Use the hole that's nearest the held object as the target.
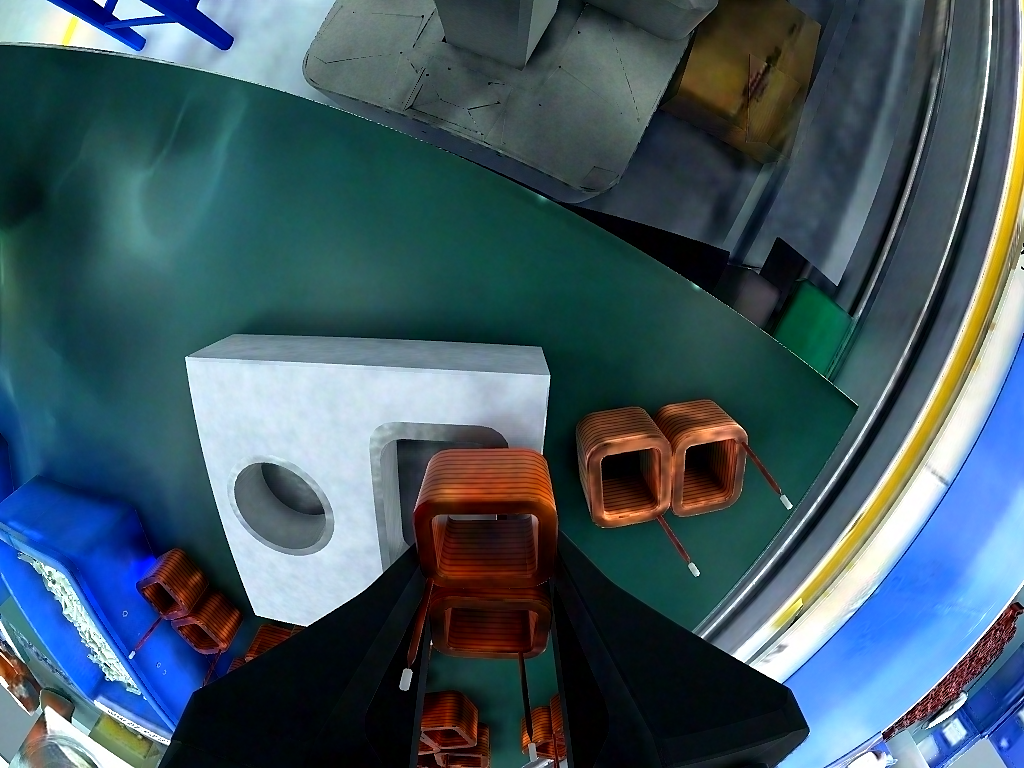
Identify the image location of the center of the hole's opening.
(440, 527)
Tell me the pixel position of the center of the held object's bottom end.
(490, 534)
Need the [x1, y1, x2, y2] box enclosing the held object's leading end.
[428, 447, 548, 601]
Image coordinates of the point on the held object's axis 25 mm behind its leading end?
(488, 602)
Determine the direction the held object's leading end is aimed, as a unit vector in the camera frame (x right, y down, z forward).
[-0.02, -0.33, 0.94]
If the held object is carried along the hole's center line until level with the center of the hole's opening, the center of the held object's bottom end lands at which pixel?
(491, 522)
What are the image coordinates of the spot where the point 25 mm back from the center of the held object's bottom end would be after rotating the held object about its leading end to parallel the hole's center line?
(488, 602)
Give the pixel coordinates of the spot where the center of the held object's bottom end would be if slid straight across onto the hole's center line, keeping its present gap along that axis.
(438, 539)
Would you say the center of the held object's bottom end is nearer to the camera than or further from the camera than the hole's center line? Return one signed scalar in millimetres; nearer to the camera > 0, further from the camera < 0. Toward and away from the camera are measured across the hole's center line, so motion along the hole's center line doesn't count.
4.0
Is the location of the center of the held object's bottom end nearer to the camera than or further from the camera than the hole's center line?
Nearer
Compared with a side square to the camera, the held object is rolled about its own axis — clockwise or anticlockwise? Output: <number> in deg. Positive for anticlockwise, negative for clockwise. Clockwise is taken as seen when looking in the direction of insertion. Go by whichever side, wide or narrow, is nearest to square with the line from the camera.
3
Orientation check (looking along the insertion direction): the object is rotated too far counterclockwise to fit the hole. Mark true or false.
True
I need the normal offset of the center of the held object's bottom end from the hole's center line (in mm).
14.5
